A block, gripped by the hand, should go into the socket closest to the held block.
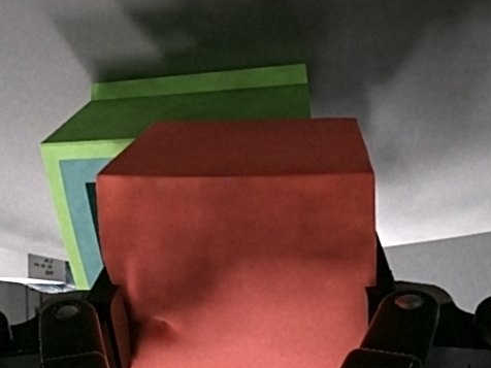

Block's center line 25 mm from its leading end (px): [255, 256]
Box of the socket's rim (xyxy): [83, 171, 295, 342]
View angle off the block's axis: 23°
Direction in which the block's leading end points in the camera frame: [-0.01, -0.12, 0.99]
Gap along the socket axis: 5.5 mm
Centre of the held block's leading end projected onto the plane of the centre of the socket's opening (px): [260, 212]
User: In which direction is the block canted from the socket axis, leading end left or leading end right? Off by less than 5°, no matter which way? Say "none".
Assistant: none
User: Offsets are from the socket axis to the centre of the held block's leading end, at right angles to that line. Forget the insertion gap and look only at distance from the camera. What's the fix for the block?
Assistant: Move it away from the camera.
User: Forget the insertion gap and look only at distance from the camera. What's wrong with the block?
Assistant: Too close to the camera.
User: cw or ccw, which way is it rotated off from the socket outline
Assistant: cw
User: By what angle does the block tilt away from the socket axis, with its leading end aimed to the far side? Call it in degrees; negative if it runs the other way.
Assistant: +5
